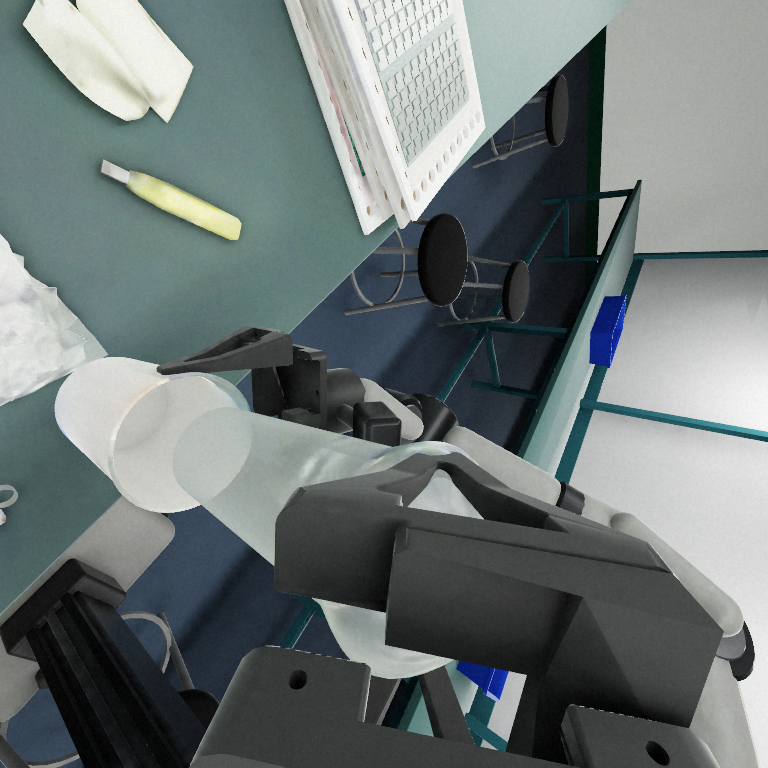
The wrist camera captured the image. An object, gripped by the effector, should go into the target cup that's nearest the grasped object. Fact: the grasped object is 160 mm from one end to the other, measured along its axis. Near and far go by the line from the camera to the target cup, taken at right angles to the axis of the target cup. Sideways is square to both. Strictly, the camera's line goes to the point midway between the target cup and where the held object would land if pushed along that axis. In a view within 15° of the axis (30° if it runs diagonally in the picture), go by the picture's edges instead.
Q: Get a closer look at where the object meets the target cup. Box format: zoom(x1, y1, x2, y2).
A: zoom(10, 250, 330, 570)
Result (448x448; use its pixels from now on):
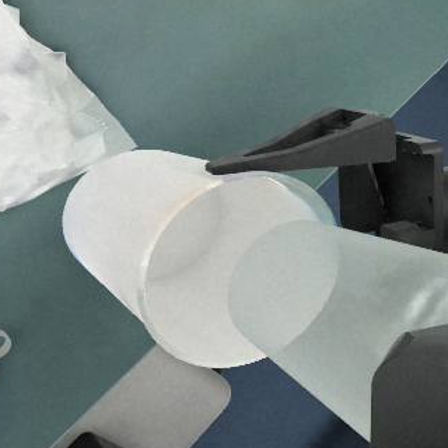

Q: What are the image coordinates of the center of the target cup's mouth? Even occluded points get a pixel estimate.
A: (254, 269)

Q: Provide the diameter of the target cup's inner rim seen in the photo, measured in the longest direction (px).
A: 209 px

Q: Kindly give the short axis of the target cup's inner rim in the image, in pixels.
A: 167 px

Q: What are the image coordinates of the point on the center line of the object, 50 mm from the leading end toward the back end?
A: (373, 322)

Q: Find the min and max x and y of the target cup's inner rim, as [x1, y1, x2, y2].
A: [144, 176, 337, 362]

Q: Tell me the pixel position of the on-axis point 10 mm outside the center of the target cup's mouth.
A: (266, 275)

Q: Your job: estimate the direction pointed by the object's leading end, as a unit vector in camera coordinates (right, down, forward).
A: [-0.81, -0.18, 0.56]

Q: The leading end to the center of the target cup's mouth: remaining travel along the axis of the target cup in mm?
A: 32 mm

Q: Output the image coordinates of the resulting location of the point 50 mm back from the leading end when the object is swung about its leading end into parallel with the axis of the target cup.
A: (370, 321)

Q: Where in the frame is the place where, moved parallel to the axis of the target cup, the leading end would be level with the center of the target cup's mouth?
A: (253, 262)

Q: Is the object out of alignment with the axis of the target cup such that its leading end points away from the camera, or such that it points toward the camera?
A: Toward

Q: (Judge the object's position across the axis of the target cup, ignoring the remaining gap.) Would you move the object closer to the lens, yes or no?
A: No

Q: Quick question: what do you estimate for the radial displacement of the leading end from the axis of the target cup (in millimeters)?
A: 3 mm
